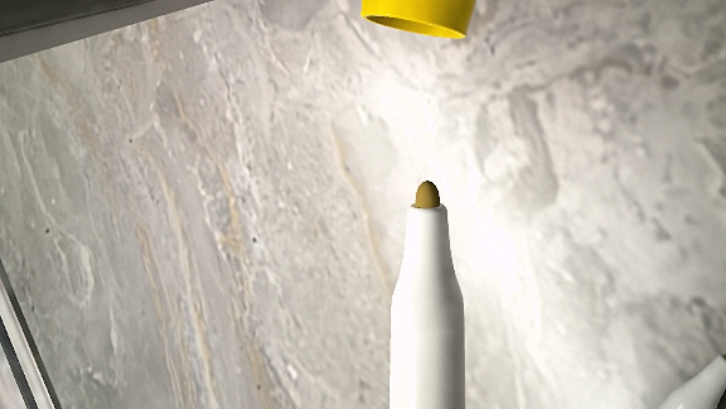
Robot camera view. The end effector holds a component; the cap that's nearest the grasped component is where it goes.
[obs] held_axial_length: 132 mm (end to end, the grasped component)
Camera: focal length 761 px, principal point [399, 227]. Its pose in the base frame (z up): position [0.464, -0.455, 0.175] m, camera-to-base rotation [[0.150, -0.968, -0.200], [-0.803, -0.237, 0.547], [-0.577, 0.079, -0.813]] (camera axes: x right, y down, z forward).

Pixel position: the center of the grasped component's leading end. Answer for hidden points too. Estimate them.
[427, 180]
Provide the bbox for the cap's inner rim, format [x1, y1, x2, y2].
[366, 16, 459, 37]
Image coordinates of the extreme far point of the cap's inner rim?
[413, 32]
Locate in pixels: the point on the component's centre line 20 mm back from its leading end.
[427, 359]
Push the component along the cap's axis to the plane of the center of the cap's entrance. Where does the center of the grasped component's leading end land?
[456, 35]
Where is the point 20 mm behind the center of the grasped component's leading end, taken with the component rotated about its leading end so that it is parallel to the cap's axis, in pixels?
[391, 363]
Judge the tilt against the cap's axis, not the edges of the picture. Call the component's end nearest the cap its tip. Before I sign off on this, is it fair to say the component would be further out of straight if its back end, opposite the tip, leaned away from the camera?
Yes
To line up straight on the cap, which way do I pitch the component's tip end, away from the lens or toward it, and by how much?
Away from the lens, 6°
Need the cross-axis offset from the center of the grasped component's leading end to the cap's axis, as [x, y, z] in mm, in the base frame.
[0.2, 3.5, 2.6]
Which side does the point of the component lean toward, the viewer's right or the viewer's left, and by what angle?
The viewer's left, 11°
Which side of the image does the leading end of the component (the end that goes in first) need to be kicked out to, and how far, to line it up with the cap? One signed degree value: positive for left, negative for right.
-11°
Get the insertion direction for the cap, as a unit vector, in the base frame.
[1.00, 0.00, -0.07]
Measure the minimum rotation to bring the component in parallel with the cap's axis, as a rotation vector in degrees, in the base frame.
[0, 11, -6]
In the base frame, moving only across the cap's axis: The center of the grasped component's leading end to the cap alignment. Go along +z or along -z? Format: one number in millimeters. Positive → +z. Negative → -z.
3
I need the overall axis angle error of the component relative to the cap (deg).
13°
